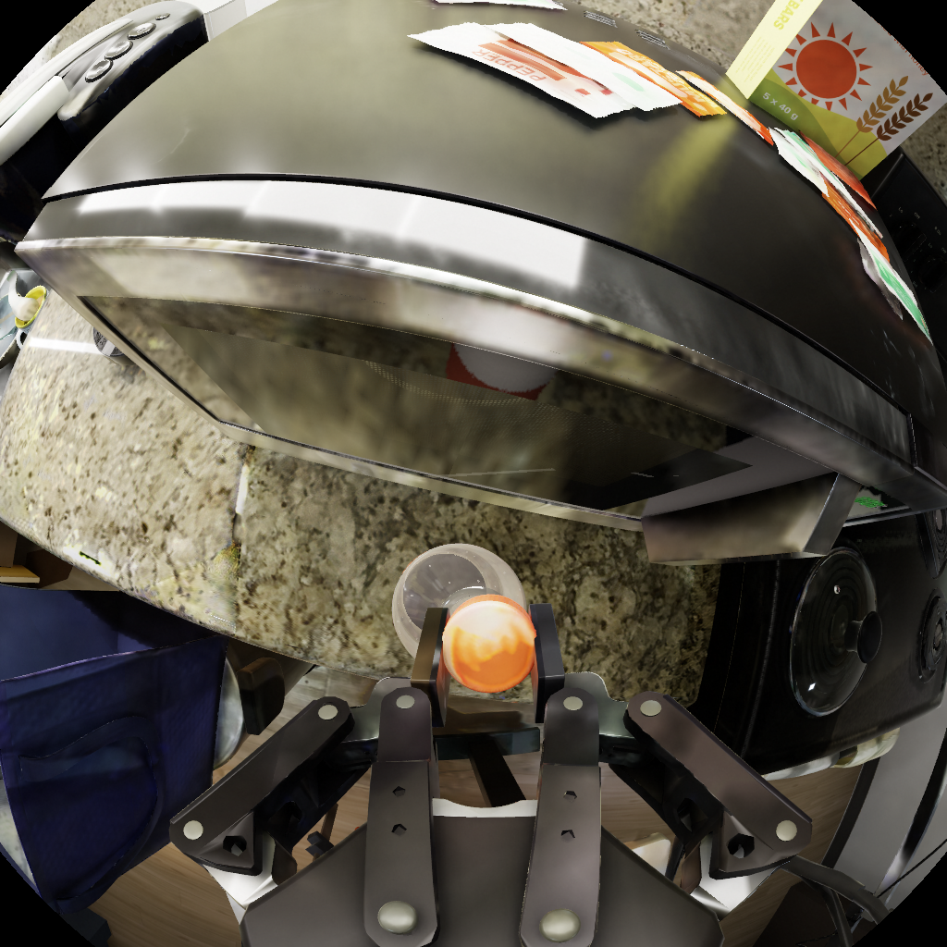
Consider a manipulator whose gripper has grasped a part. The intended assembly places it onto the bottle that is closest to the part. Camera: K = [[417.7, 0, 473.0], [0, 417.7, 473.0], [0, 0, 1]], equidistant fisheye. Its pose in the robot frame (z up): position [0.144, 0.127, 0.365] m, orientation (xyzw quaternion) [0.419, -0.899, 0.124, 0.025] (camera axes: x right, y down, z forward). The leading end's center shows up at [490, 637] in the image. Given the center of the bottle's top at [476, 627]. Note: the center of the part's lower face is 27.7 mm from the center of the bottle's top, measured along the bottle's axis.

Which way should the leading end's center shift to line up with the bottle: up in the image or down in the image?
Down
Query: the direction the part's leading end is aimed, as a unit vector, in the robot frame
[-0.12, -0.16, -0.98]
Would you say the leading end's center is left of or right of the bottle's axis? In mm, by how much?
0.1 mm right
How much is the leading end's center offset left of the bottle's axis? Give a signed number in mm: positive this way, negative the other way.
-0.1
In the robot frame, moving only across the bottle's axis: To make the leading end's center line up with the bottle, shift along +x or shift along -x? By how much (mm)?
0.6 mm -x
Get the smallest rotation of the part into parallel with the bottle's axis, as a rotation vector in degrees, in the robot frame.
[9, -7, 0]
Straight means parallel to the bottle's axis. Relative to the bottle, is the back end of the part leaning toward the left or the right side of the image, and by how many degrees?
Toward the left side, 11 degrees
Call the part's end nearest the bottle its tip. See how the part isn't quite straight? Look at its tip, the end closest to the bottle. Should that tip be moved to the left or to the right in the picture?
Left
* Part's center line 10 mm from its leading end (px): [489, 643]
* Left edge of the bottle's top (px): [434, 627]
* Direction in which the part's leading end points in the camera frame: [0.05, 0.20, 0.98]
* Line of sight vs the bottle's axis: 13 degrees
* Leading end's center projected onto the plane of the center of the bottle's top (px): [476, 625]
